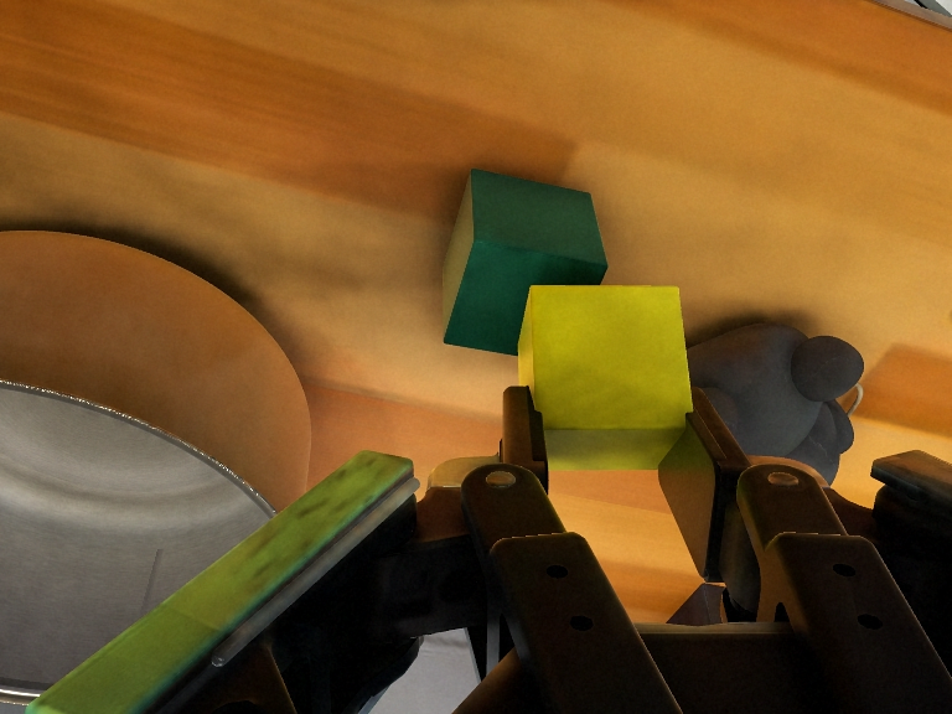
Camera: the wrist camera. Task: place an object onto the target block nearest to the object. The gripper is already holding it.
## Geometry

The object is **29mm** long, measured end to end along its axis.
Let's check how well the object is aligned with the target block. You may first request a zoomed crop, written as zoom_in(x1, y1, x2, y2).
zoom_in(360, 80, 900, 620)
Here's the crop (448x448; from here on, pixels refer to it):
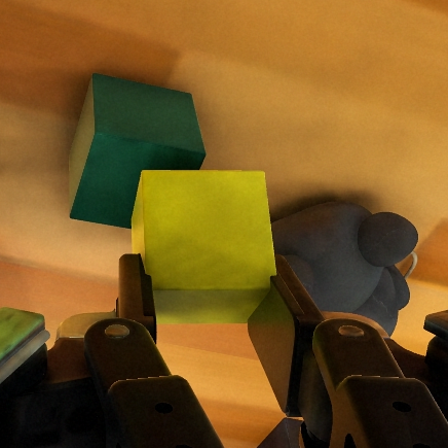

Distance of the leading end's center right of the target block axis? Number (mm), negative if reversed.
14.2

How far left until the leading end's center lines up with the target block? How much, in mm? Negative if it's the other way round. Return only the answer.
14.2

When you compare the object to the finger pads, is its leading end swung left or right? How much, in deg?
0°

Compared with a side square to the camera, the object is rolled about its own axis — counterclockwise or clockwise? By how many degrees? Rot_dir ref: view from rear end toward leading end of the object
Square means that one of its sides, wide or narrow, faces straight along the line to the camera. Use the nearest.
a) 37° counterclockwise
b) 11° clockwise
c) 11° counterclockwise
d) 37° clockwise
b

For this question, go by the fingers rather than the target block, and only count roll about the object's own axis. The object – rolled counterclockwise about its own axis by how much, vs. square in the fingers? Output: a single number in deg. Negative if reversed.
-1

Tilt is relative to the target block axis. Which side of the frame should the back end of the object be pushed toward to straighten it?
Right

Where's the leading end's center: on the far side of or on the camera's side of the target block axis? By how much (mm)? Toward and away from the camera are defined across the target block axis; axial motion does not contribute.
camera's side, 0.8 mm

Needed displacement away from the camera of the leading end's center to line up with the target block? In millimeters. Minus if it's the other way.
0.8

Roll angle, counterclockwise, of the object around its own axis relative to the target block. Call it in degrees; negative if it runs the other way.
13

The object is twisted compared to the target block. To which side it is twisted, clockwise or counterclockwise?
Counterclockwise

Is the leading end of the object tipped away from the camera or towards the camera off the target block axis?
towards

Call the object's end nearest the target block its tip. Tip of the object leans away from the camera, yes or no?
No
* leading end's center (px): (193, 195)
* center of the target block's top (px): (135, 188)
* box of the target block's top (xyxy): [68, 131, 208, 237]
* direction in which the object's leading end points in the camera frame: [-0.01, -0.92, 0.39]
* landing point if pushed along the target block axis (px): (189, 177)
